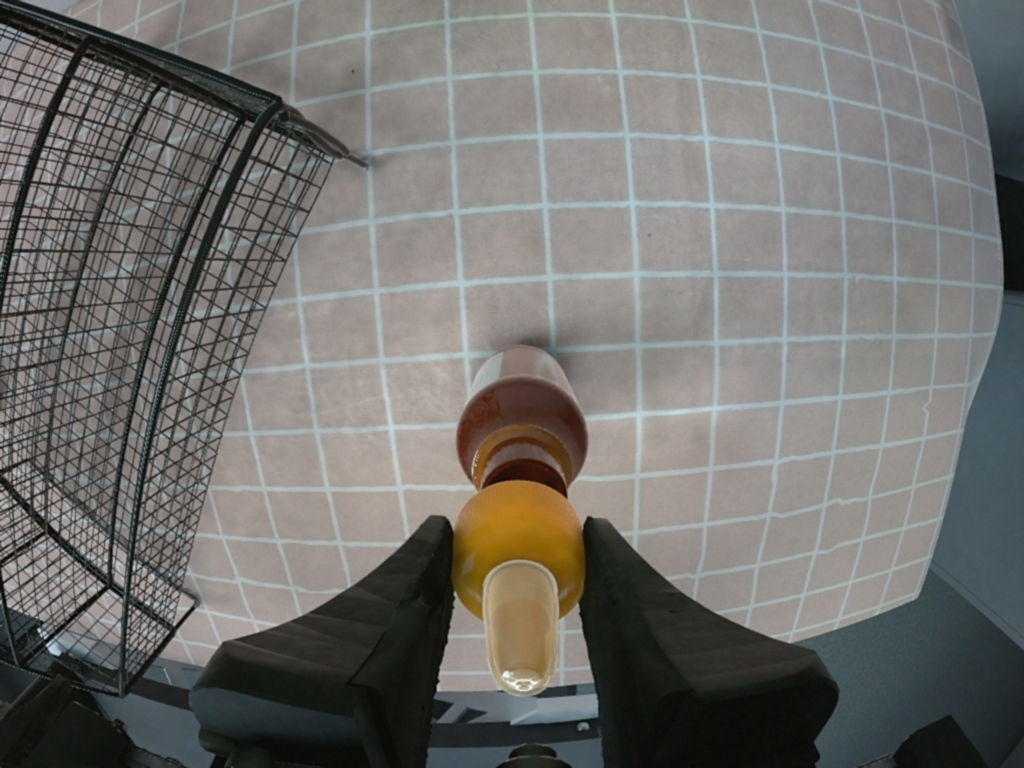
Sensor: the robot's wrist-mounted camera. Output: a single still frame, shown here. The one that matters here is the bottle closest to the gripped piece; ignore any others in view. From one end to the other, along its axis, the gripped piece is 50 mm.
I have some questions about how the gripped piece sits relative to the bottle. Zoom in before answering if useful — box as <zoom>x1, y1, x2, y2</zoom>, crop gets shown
<zoom>380, 400, 700, 720</zoom>
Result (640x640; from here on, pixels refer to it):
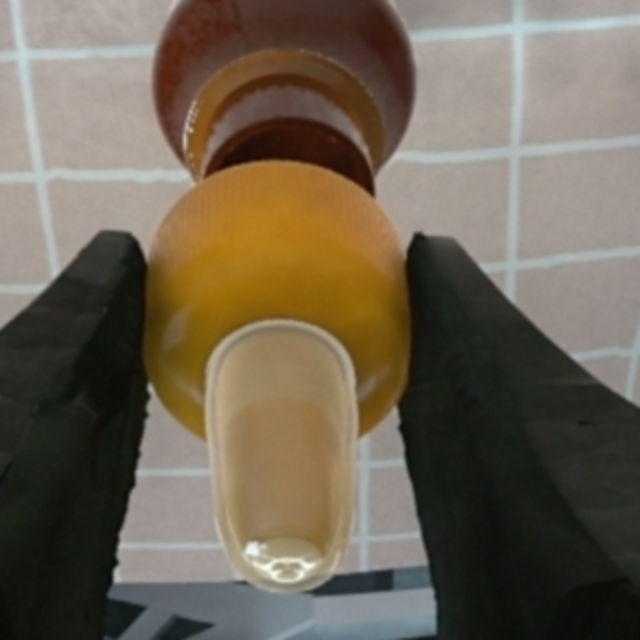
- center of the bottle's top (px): (288, 197)
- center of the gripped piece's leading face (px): (276, 275)
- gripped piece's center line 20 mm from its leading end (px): (275, 367)
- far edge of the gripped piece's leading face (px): (278, 377)
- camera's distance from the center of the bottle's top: 13.7 cm
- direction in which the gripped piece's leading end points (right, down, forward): [0.01, -0.21, 0.98]
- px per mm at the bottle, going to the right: 7.2
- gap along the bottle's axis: 16.7 mm
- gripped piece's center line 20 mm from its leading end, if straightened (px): (276, 368)
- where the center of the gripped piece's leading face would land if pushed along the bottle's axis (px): (275, 215)
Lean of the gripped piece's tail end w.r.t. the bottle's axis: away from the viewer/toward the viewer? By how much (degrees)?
toward, 1°
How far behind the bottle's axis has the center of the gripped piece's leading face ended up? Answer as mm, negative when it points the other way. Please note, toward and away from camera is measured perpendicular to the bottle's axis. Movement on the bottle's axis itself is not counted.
2.7
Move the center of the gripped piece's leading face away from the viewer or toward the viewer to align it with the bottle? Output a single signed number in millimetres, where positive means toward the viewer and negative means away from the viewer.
2.7
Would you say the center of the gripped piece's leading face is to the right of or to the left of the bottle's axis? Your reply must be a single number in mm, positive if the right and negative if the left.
-1.8
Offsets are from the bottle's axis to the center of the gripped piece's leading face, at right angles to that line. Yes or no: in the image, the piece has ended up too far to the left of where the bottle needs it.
Yes
